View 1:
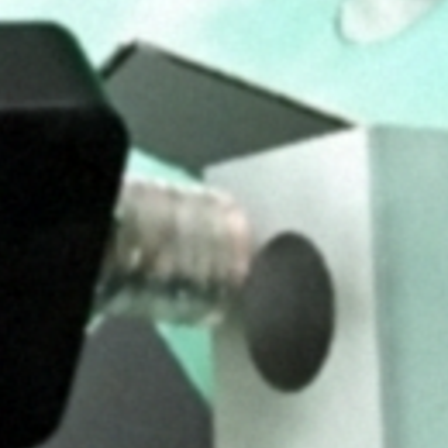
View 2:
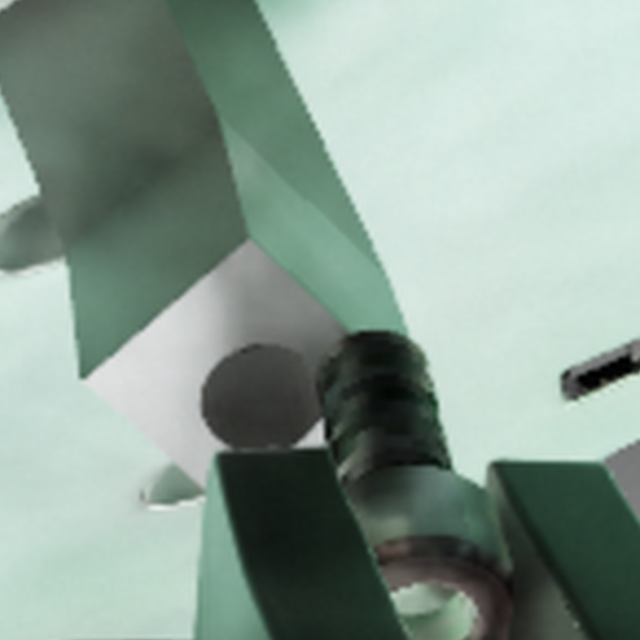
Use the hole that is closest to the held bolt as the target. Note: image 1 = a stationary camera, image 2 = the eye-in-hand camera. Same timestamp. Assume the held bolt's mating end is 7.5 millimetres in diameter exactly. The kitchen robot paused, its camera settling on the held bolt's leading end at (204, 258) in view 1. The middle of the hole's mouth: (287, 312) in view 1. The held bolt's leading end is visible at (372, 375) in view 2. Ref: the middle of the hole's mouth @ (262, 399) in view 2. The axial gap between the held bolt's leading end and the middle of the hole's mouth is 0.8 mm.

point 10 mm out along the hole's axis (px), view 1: (120, 307)
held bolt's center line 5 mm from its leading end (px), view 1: (131, 246)
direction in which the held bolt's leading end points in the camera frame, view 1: [0.82, 0.18, 0.54]
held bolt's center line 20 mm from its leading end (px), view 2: (414, 580)
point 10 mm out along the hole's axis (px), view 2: (281, 478)
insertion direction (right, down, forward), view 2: [0.00, -0.38, 0.92]
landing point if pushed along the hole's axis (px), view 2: (370, 370)
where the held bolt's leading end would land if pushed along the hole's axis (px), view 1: (216, 259)
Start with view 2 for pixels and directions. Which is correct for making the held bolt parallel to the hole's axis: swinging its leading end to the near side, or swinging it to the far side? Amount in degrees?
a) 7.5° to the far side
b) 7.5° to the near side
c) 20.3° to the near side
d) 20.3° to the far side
a
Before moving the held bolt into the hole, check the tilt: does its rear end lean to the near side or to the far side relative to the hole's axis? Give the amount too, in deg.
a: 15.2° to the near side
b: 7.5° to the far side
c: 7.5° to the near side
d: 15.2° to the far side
b
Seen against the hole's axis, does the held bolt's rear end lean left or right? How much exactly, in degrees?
left, 3.5°
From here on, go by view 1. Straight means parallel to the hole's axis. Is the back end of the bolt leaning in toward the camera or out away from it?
toward
